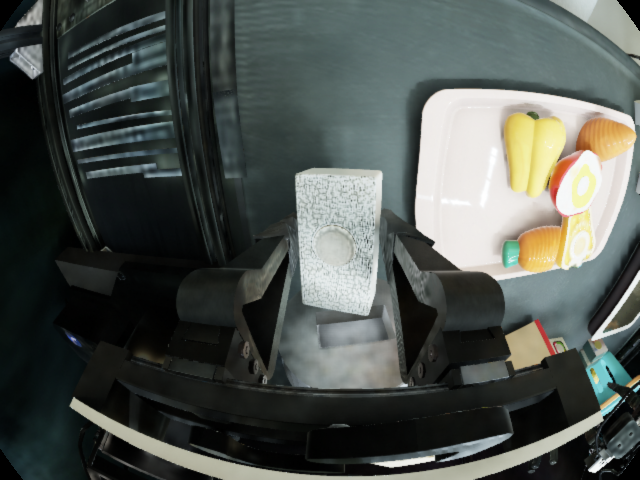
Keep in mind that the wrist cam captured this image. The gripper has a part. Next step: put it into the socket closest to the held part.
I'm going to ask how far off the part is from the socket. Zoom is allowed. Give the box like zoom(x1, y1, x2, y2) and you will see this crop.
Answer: zoom(190, 100, 510, 420)
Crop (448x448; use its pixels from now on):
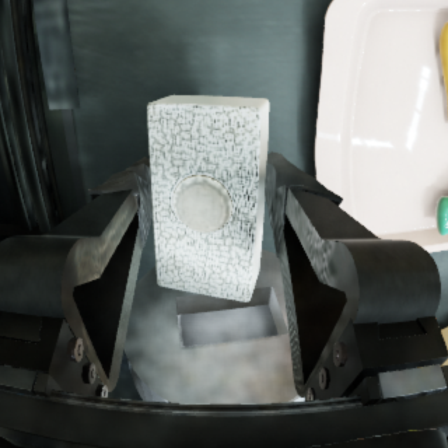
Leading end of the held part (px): [209, 279]
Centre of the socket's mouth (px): [230, 315]
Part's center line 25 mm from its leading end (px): [210, 223]
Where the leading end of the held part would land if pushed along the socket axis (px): [209, 290]
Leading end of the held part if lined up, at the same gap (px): [231, 305]
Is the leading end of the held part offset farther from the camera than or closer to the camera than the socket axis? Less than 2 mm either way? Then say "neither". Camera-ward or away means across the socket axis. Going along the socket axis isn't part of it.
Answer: Farther
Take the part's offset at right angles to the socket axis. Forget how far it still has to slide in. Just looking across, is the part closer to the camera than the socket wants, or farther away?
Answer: farther away
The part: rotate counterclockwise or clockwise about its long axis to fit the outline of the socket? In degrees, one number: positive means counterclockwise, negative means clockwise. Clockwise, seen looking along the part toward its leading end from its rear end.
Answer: 24.6
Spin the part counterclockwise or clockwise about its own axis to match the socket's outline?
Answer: Counterclockwise
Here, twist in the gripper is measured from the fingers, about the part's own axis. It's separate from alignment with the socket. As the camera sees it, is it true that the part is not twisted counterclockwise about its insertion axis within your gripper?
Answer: Yes
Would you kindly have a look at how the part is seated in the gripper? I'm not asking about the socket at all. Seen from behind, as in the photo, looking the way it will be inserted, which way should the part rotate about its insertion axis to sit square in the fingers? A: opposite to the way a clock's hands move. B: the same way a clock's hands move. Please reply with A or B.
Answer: A
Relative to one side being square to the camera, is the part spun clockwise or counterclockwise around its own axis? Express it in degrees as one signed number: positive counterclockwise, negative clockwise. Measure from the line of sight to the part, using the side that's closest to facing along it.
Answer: -15.4
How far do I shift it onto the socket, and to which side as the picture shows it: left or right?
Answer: 8.8 mm to the right
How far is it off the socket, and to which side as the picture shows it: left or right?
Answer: 8.8 mm to the left
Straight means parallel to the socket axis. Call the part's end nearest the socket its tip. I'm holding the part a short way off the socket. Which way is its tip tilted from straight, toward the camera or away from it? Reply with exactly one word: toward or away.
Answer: toward
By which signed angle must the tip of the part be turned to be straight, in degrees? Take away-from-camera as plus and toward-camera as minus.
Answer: +11.3°
